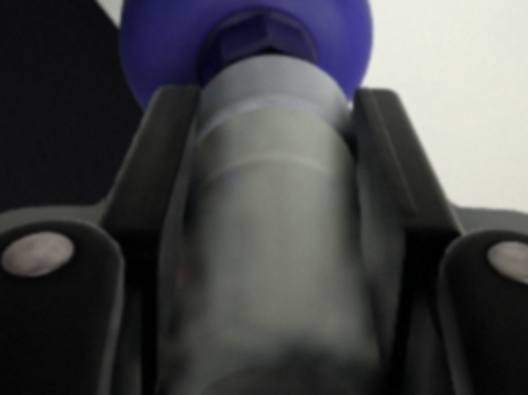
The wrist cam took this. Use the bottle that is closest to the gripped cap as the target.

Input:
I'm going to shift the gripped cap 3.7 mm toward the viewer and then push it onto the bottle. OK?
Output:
Not yet. Tilt the gripped cap's rear end 7° to the right and 3° away from the viewer, pivoting on its leading end. Then make that move, and push it straight on.
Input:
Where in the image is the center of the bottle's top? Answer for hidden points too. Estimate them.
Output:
(266, 93)
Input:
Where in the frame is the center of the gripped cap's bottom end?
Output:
(272, 127)
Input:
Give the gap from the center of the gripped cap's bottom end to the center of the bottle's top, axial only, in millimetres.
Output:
4.5
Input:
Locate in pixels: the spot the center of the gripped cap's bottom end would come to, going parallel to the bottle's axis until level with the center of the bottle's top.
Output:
(268, 114)
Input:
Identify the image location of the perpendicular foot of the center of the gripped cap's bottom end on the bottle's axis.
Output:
(269, 106)
